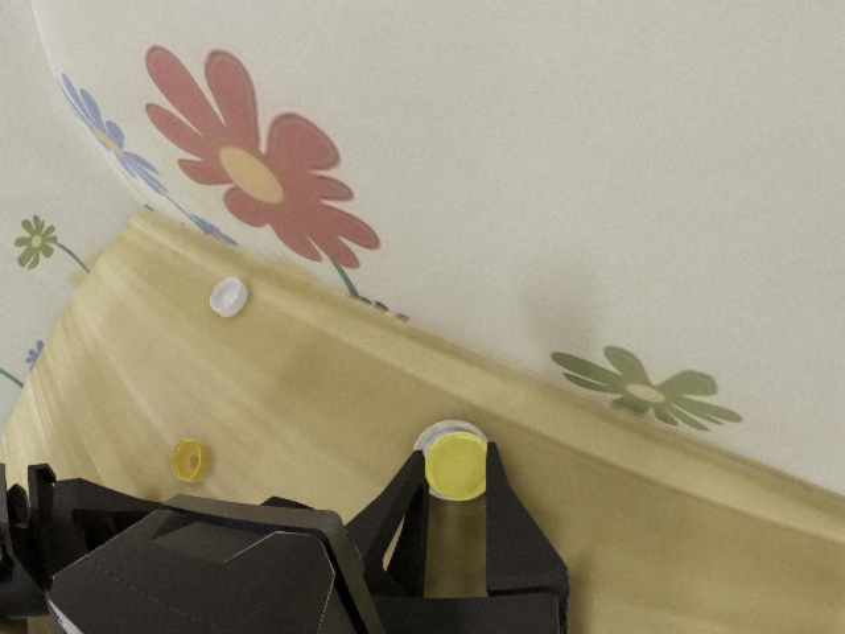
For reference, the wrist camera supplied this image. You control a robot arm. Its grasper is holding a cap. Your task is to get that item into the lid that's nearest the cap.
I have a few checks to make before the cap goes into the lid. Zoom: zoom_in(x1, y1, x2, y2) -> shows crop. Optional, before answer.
zoom_in(370, 410, 580, 620)
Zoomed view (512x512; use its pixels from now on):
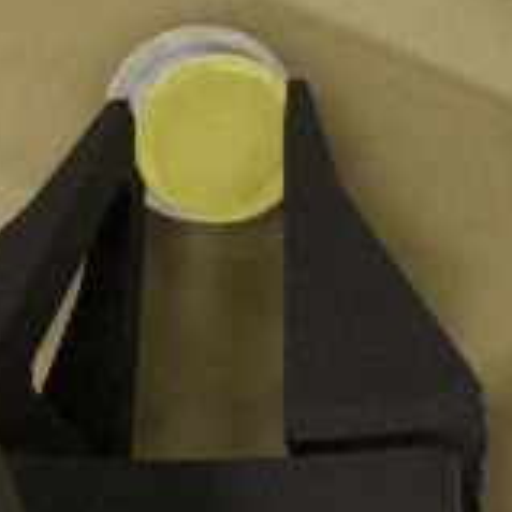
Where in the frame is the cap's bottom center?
(226, 145)
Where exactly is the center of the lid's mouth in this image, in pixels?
(199, 121)
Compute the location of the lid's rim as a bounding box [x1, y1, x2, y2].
[106, 30, 294, 214]
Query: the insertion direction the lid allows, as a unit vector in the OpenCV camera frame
[0.20, 0.49, 0.85]
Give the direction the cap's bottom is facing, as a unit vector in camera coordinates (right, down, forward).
[0.29, 0.55, 0.78]
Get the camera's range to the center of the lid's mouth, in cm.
18.4 cm
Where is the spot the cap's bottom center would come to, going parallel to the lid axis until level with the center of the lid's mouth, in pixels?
(231, 151)
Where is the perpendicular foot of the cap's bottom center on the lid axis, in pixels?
(192, 113)
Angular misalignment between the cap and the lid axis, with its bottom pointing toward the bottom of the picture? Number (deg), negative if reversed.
+5
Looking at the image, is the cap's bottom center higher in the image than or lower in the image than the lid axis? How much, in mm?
lower, 6 mm
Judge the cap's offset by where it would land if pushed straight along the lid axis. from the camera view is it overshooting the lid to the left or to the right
to the right
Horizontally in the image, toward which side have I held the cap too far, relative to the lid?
The right.
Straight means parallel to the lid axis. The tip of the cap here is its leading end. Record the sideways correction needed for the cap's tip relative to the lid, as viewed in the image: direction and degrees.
Left, 5°
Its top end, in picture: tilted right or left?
left
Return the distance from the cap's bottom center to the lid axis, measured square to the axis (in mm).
9 mm
